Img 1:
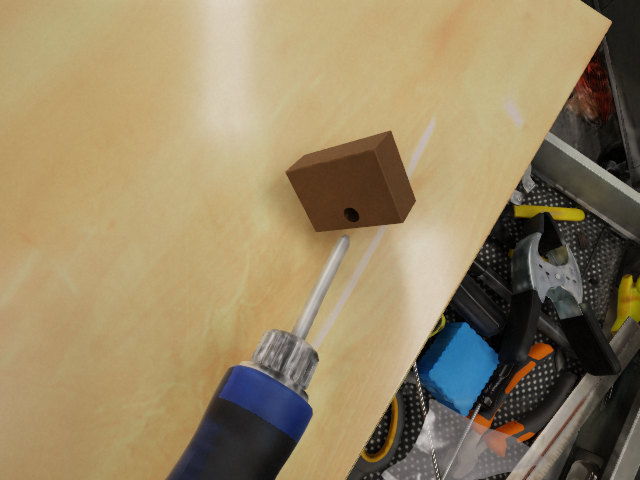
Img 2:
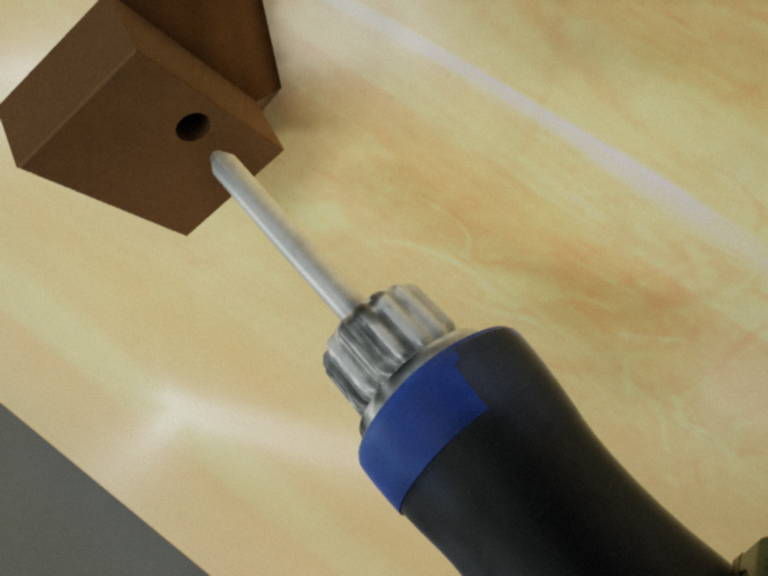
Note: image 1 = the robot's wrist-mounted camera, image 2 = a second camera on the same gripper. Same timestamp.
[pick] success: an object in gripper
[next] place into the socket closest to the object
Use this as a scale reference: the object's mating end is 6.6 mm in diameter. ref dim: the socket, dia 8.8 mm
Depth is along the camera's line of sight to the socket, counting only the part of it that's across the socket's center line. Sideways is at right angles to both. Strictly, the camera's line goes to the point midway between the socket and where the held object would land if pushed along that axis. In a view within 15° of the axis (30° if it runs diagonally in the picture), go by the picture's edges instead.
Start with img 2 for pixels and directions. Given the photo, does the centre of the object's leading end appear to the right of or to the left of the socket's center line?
Right
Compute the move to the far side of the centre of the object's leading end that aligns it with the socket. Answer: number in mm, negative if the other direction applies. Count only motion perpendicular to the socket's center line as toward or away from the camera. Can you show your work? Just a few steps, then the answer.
Img 2: leading end at (216, 155), socket at (193, 127)
Img 1: leading end at (346, 236), socket at (351, 215)
Let g be the gap along the axis, d the offset away from img 2's camera, and s the offset to the right in img 2
s ≈ 1.7 mm
In img 2 it looks 7.5 mm out along the axis: 0.72 g + 0.7 d = 7.5
In img 1 it looks 4.5 mm across the axis (right is positive): -0.87 d + 0.49 s = 4.5
Solving: g = 14.5 mm, d = -4.2 mm
So: 4.2
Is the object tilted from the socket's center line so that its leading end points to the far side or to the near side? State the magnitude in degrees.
Far side, 2°
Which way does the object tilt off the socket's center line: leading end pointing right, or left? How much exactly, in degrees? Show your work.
Leading end at (216, 155)
50 mm back along its center line: (341, 305)
If it were straight, that would be at (307, 332)
The difference has a component of 42.1 px right
At about 5.15 px/mm, that's 42.1 / 5.15 = 8.2 mm
Its tail end leans asin(8.2 / 50) = 9° that way, so its leading end points left
So: Left, 9°
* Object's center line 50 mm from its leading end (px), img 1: (299, 325)
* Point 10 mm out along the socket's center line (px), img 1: (342, 226)
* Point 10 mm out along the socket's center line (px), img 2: (208, 156)
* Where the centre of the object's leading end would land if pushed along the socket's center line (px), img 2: (194, 112)
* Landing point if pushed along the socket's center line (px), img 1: (359, 219)
